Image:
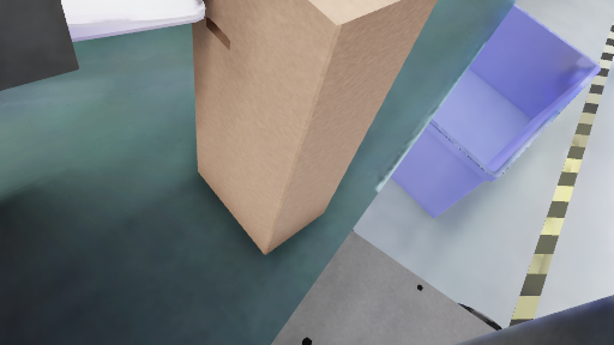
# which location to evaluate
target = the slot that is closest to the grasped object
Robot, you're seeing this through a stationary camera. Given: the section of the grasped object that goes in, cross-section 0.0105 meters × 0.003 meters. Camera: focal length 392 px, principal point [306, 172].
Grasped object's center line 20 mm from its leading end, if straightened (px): [129, 25]
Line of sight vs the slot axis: 63°
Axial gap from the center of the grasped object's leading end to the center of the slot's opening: 1.6 mm
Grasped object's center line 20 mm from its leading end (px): [127, 11]
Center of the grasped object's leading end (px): [201, 4]
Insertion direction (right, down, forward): [0.74, -0.47, 0.49]

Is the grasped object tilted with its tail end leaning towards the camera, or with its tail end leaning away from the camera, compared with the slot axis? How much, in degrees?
7° towards

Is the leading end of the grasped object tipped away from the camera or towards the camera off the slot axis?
Away
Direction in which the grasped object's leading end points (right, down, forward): [0.68, -0.36, 0.64]
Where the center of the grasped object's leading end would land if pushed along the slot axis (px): [206, 2]

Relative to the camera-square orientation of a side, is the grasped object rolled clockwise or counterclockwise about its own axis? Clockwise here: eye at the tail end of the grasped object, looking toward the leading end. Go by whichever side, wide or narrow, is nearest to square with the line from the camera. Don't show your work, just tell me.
Clockwise
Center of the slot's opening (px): [217, 32]

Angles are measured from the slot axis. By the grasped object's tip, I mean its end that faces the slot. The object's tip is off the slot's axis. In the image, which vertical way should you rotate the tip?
Up

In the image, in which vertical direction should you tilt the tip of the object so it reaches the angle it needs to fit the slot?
Up
